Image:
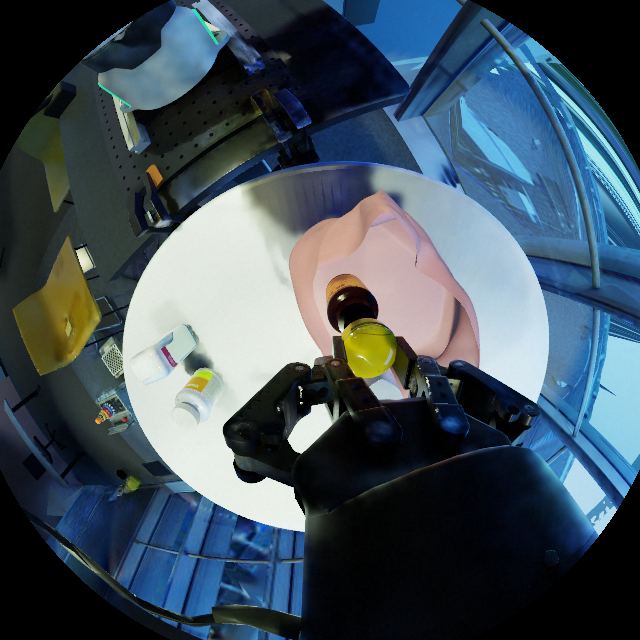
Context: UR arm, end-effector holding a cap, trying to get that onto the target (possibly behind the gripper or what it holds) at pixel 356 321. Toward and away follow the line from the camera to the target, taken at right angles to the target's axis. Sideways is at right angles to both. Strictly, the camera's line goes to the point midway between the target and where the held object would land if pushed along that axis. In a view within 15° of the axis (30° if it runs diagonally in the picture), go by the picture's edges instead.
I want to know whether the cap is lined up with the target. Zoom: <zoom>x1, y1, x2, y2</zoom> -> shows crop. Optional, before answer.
<zoom>300, 260, 430, 390</zoom>
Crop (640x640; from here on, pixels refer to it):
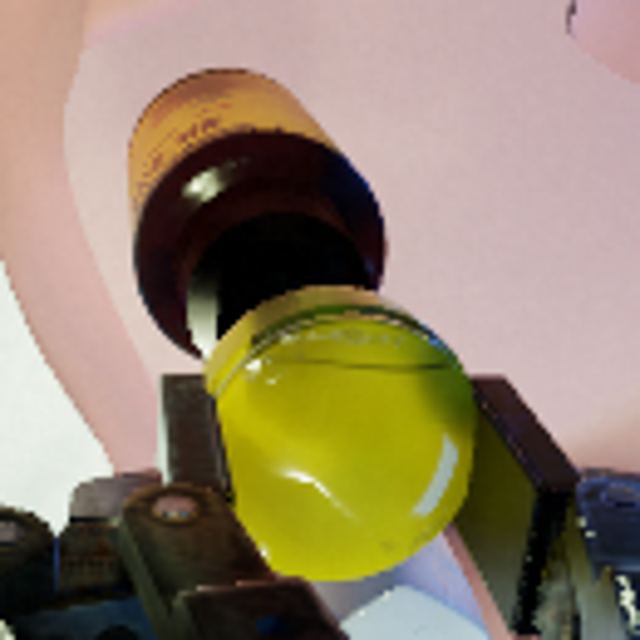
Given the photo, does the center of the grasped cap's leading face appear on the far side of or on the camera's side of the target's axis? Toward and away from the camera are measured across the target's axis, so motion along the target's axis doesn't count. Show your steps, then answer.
Leading end at (324, 418), target at (279, 302)
Gap along the axis ≈ 32.5 mm
Pushed straight on, it lands at (293, 337)
Its miss has a component of 37.2 px away from the camera
Scale that way ≈ 5.44 px/mm
Offset = 37.2 / 5.44 = 6.8 mm
Final answer: Far side
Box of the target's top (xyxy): [187, 211, 371, 388]
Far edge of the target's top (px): (310, 382)
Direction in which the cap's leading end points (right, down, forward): [-0.01, -0.27, 0.96]
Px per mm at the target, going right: 5.9
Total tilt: 4°
